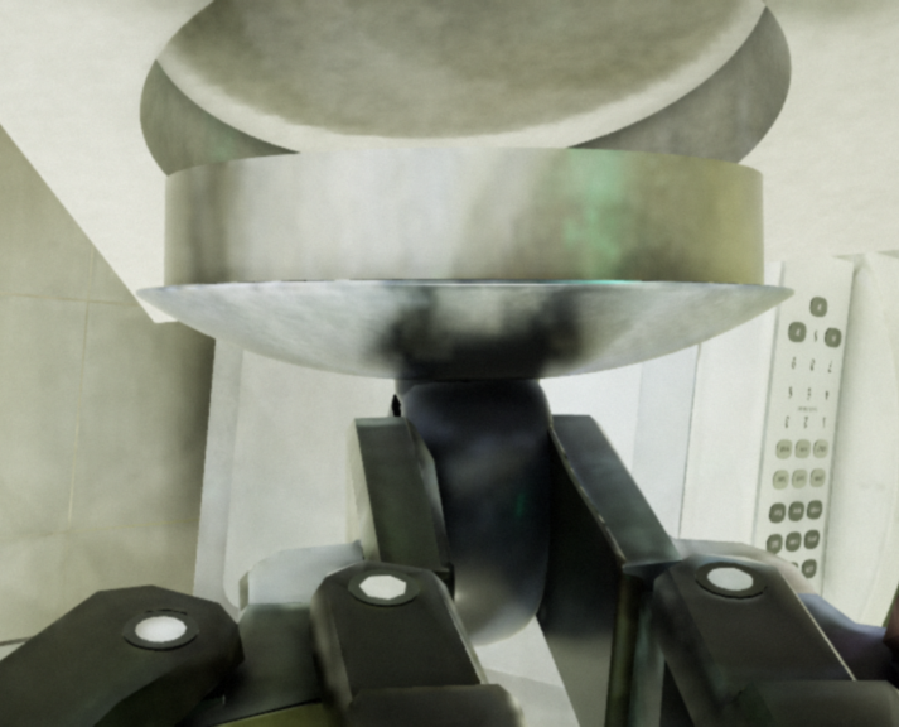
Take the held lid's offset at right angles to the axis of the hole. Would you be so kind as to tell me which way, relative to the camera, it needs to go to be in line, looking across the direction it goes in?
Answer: Away from the camera
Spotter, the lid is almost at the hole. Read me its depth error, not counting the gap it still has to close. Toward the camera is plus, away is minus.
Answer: +9.4 mm
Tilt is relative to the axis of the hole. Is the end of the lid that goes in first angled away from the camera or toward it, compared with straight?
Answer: toward
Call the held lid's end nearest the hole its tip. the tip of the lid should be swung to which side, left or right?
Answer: left
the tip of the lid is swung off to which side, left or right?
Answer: right
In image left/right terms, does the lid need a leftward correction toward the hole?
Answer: No
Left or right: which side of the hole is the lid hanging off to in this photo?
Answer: left
